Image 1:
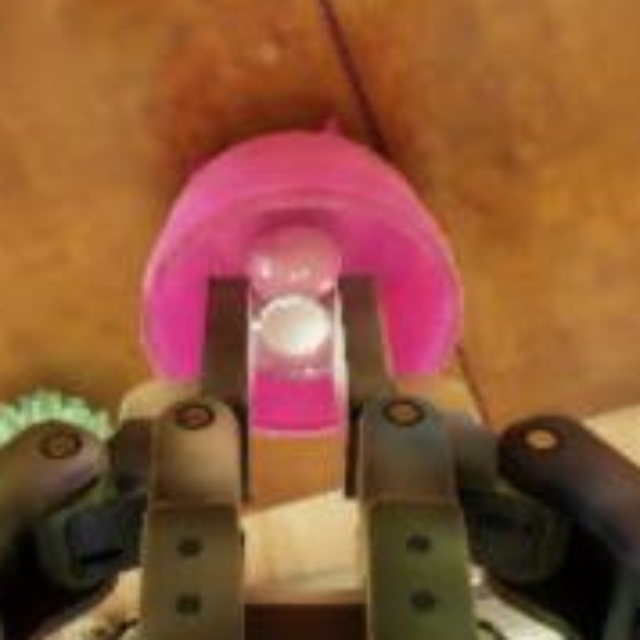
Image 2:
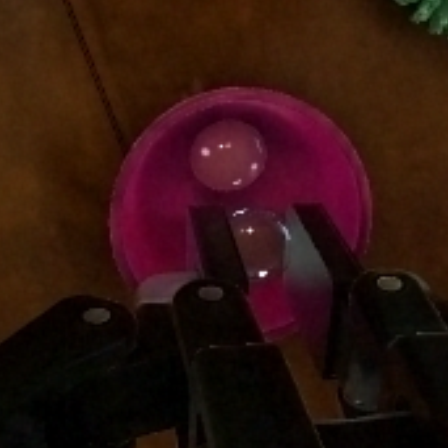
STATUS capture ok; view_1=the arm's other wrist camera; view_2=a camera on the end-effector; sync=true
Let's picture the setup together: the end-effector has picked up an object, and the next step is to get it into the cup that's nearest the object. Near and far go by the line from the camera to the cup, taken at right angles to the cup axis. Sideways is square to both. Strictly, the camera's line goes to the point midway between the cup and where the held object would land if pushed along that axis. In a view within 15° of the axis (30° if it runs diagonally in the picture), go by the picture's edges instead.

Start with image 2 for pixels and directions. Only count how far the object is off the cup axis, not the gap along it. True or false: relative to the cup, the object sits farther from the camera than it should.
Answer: True

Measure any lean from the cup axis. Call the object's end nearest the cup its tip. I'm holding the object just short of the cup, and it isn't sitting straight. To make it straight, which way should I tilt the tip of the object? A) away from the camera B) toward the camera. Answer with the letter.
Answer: A

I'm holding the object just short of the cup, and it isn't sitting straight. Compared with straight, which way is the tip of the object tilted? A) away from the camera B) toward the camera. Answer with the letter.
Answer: B

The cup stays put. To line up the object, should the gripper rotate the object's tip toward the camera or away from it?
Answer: Rotate the tip 11.9° away from the camera.
